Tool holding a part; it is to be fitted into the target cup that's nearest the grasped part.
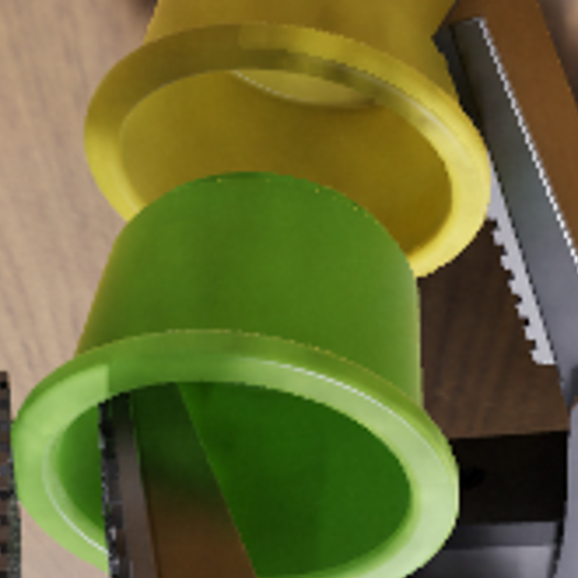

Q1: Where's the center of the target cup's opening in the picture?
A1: [283, 185]
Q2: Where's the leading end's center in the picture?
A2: [265, 275]
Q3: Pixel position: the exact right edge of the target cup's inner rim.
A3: [448, 216]
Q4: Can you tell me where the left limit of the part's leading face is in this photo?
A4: [124, 252]
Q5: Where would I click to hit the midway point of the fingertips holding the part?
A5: [58, 455]
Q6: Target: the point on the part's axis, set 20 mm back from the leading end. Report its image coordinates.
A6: [247, 397]
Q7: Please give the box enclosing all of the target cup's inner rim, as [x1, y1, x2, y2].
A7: [119, 71, 451, 276]
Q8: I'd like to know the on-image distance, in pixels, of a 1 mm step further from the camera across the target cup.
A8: 4.4
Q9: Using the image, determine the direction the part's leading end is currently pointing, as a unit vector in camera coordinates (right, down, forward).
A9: [0.07, -0.75, 0.66]
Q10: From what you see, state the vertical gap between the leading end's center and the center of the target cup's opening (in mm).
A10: 14.2
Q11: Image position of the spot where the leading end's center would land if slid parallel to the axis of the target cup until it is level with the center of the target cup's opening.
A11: [281, 186]
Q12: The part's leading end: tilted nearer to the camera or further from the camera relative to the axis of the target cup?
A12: Further
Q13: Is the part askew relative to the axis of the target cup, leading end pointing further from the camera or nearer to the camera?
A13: Further
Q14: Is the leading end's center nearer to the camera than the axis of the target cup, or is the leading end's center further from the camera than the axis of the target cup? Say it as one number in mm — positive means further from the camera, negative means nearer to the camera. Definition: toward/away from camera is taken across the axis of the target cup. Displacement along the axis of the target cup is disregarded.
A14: 0.4
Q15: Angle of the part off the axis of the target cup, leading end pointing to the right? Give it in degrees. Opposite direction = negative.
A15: -1.2
